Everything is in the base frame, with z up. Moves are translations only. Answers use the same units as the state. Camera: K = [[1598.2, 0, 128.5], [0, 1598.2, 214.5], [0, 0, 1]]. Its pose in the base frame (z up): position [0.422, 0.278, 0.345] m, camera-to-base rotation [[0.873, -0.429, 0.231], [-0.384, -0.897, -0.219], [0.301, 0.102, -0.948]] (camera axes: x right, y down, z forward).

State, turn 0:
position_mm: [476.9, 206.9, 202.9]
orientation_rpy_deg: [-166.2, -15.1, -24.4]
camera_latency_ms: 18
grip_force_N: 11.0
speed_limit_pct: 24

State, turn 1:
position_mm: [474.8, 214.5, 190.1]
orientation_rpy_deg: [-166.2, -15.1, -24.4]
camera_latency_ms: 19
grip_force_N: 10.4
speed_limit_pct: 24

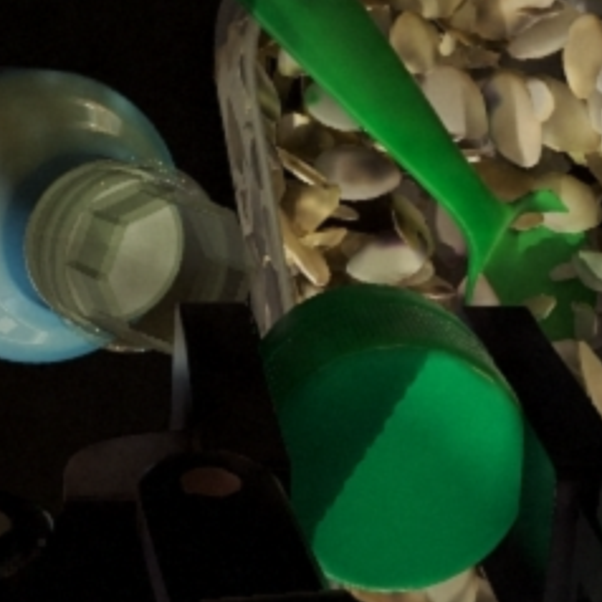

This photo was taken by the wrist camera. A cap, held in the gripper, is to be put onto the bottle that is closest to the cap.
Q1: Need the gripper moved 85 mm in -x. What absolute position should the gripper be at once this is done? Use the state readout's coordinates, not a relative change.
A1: [389.8, 214.5, 190.1]
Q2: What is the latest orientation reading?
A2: [-166.2, -15.1, -24.4]
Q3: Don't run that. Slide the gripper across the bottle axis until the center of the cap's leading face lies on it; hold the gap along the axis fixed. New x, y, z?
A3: [472.0, 224.4, 190.1]
